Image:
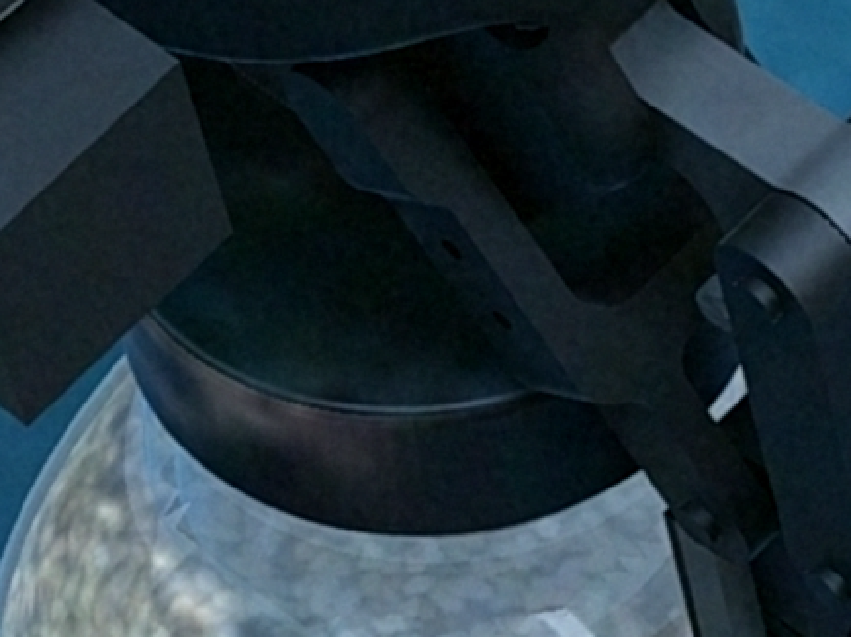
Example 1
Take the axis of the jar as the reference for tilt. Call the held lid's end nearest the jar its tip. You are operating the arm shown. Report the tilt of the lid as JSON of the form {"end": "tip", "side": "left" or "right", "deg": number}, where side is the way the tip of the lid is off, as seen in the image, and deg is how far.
{"end": "tip", "side": "right", "deg": 5}
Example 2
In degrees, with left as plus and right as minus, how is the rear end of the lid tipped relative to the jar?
+5°
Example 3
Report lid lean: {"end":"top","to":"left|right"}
{"end":"top","to":"left"}
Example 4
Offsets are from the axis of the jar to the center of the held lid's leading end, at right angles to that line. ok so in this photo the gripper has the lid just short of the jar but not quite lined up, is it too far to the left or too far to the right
too far to the right
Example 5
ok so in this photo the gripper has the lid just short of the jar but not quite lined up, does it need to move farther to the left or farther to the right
farther to the left
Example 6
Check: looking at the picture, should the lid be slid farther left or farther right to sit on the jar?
Farther left
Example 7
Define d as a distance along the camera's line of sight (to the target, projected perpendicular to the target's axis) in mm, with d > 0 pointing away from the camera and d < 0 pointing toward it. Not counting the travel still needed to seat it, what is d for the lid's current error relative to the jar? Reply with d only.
1.2
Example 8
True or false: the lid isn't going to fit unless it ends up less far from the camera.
True
